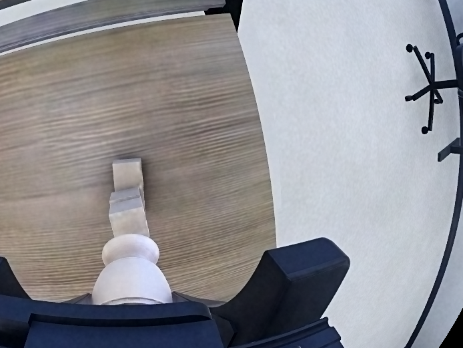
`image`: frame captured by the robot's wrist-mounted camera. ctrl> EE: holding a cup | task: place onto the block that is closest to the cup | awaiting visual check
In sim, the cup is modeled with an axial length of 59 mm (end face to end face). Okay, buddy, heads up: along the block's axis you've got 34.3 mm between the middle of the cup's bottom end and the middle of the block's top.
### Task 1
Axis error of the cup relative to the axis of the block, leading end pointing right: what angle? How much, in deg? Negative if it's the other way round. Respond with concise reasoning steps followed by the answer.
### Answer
Leading end at (130, 254)
30 mm back along its center line: (131, 285)
If it were straight, that would be at (131, 276)
The difference has a component of 0.8 px left
At about 1.61 px/mm, that's 0.8 / 1.61 = 0.5 mm
Its rear end leans asin(0.5 / 30) = 1° that way, so its leading end points right
Answer: 1
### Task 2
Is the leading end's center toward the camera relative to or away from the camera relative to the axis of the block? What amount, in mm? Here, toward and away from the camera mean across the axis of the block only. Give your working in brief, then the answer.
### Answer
Leading end at (130, 254), block at (129, 227)
Gap along the axis ≈ 34.3 mm
Pushed straight on, it lands at (129, 234)
Its miss has a component of 7.9 px away from the camera
Scale that way ≈ 1.07 px/mm
Offset = 7.9 / 1.07 = 7.4 mm
Answer: away, 7.4 mm
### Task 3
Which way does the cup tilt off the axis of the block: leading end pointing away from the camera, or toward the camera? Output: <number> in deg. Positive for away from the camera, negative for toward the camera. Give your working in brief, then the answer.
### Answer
Leading end at (130, 254)
30 mm back along its center line: (131, 285)
If it were straight, that would be at (131, 276)
The difference has a component of 9.6 px away from the camera
At about 1.25 px/mm, that's 9.6 / 1.25 = 7.7 mm
Its rear end leans asin(7.7 / 30) = 15° that way, so its leading end points toward the camera
Answer: -15
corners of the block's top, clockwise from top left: (107, 214), (142, 206), (150, 238), (116, 245)
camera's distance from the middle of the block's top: 22.4 cm
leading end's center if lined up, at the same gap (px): (130, 245)
